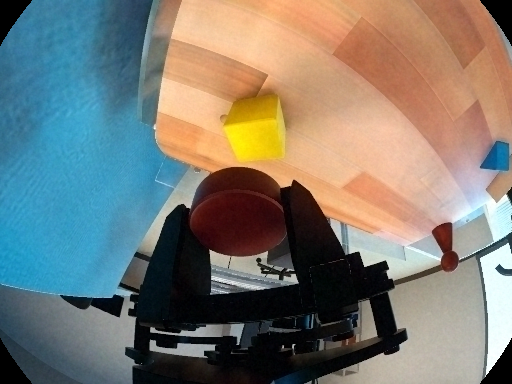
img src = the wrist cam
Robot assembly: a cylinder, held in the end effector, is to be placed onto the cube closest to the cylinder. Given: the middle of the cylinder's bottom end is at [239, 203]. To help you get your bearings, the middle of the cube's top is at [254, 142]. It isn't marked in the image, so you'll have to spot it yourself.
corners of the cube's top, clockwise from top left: [221, 126], [275, 118], [284, 158], [238, 162]
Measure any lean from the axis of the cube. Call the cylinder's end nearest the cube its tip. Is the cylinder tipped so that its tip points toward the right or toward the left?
Its tip points toward the left.
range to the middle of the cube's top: 11.6 cm
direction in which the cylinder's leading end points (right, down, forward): [-0.03, -0.64, 0.77]
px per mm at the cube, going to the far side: 1.3
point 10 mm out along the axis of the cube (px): [252, 154]
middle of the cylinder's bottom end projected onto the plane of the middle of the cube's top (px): [251, 148]
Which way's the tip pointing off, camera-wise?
Away from the camera.
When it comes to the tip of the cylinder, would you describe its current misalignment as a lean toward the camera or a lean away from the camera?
Away
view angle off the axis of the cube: 41°
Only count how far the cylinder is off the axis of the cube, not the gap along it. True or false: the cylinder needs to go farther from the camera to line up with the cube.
False
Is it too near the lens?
No
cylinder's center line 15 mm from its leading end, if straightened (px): [233, 232]
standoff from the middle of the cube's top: 37.9 mm
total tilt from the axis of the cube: 17°
